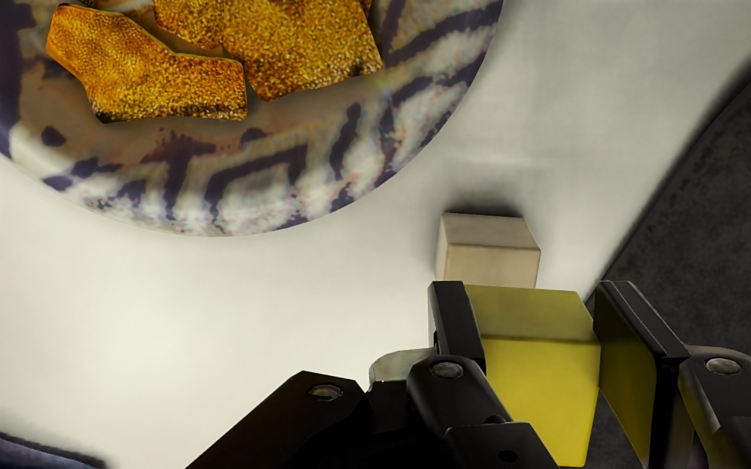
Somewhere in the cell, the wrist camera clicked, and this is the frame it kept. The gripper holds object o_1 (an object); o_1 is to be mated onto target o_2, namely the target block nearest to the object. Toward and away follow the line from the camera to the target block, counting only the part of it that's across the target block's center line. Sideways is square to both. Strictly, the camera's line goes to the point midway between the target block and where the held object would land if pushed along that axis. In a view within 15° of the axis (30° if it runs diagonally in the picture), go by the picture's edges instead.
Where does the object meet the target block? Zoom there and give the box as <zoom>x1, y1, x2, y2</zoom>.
<zoom>400, 200, 660, 460</zoom>
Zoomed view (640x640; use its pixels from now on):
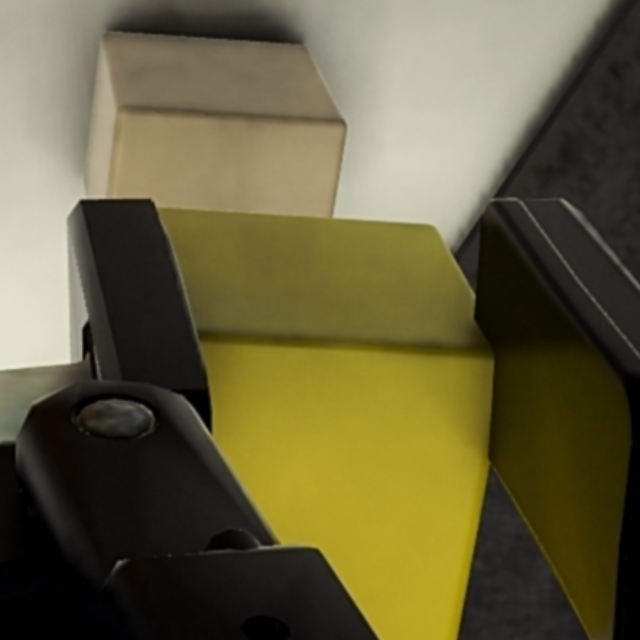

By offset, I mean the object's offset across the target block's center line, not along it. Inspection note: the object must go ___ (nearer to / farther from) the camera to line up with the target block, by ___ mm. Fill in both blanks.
Farther from, 3.4 mm

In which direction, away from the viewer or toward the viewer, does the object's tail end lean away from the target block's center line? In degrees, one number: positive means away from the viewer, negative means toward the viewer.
-1

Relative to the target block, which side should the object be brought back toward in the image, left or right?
Right

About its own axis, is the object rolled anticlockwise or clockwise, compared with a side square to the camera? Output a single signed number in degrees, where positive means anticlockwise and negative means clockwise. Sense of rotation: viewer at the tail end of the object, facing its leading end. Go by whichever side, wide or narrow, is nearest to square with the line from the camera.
-27
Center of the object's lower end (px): (261, 351)
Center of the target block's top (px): (222, 202)
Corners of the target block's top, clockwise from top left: (116, 106), (351, 122), (323, 295), (95, 280)
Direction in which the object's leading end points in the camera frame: [-0.02, -0.31, 0.95]
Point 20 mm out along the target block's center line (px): (251, 274)
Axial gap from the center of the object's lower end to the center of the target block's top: 42.8 mm
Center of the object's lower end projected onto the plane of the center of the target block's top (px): (196, 183)
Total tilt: 1°
